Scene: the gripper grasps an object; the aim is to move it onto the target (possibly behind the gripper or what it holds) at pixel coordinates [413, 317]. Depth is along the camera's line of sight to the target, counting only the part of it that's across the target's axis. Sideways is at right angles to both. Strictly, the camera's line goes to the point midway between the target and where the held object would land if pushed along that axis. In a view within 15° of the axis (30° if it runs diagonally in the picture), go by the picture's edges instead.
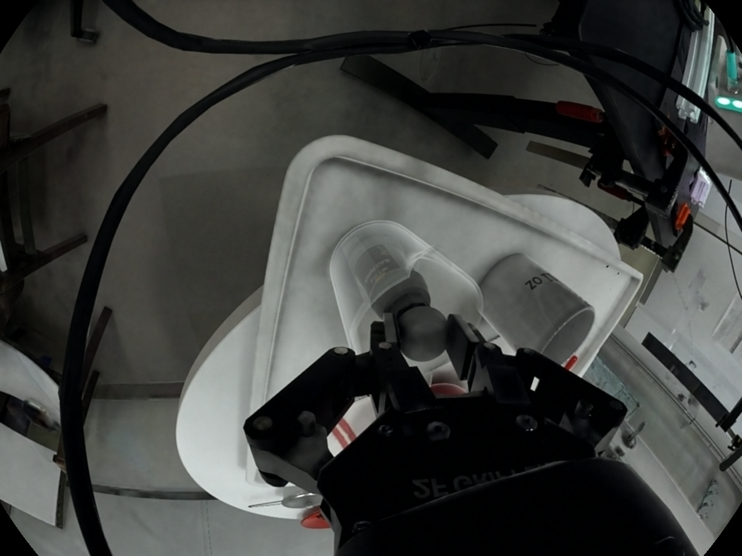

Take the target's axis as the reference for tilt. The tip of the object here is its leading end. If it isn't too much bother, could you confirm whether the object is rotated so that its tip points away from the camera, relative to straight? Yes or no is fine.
Yes

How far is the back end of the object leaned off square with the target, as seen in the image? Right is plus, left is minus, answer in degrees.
-6.2°

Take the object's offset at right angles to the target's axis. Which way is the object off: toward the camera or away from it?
Away from the camera, 2.2 mm.

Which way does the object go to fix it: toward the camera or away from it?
Toward the camera, 2.2 mm.

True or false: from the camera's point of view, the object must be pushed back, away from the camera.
False
